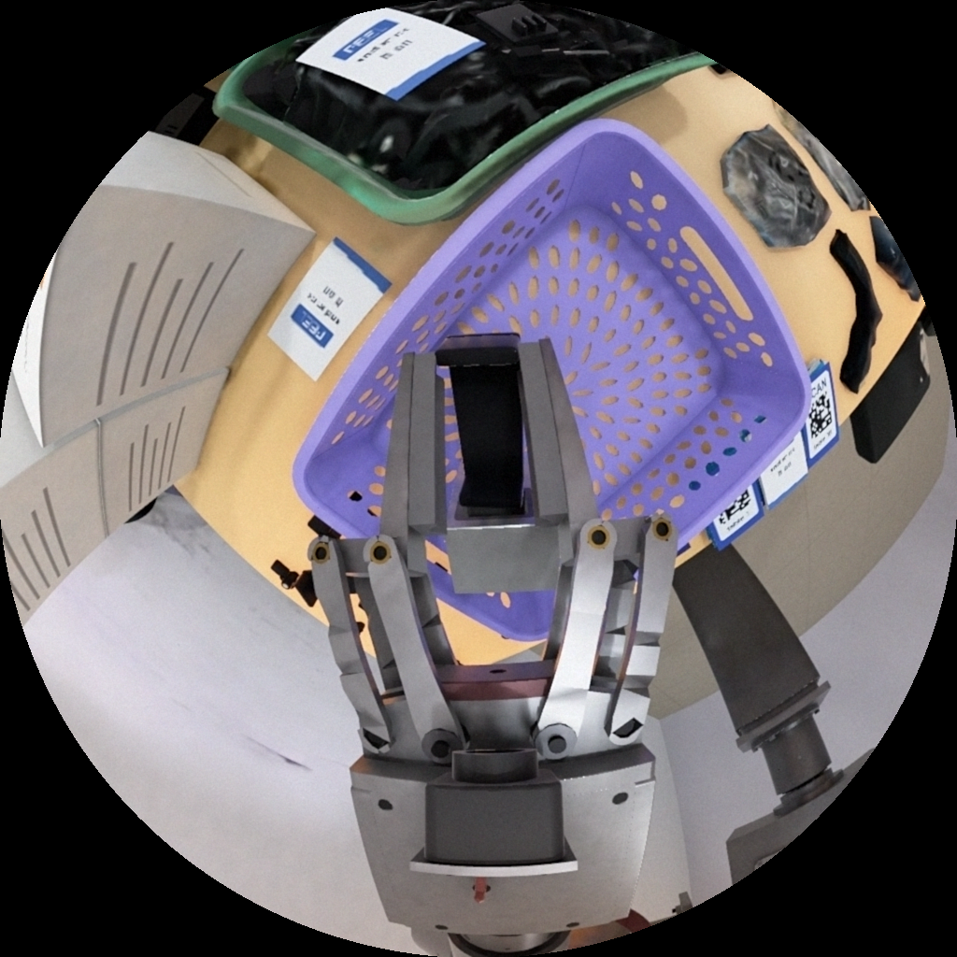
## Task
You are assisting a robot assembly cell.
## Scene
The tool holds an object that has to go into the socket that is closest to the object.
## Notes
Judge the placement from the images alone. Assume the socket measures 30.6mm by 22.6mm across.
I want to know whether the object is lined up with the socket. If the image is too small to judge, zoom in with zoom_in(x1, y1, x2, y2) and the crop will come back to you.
zoom_in(320, 240, 630, 550)
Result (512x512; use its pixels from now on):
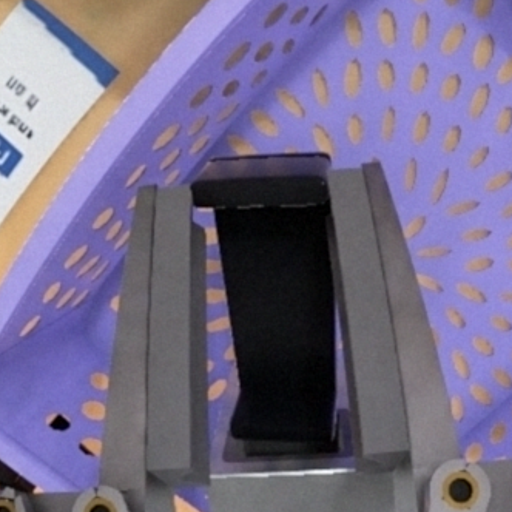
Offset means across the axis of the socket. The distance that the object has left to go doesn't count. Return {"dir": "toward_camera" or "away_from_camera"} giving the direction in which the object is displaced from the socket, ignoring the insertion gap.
{"dir": "away_from_camera"}
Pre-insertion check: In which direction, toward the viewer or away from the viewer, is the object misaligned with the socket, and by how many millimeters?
Away from the viewer, 4.7 mm
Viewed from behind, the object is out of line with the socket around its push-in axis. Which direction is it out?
Clockwise
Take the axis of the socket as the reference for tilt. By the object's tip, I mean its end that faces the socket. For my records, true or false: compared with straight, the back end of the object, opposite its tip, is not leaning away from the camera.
True
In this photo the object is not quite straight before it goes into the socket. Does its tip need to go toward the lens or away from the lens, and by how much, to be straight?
Toward the lens, 12°
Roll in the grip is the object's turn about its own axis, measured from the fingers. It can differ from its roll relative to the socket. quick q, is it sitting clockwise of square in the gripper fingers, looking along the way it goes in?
yes
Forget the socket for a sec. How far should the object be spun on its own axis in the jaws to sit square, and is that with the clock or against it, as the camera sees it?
9 degrees against the clock
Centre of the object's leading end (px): [285, 418]
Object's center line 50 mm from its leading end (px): [272, 266]
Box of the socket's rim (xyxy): [233, 412, 344, 457]
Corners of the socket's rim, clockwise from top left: [240, 417], [339, 412], [344, 452], [233, 457]
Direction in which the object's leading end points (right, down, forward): [0.09, 0.77, 0.63]
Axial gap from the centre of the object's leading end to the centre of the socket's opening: 2.6 mm
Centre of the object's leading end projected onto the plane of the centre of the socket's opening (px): [286, 425]
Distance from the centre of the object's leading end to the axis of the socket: 4.8 mm
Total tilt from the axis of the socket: 12 degrees
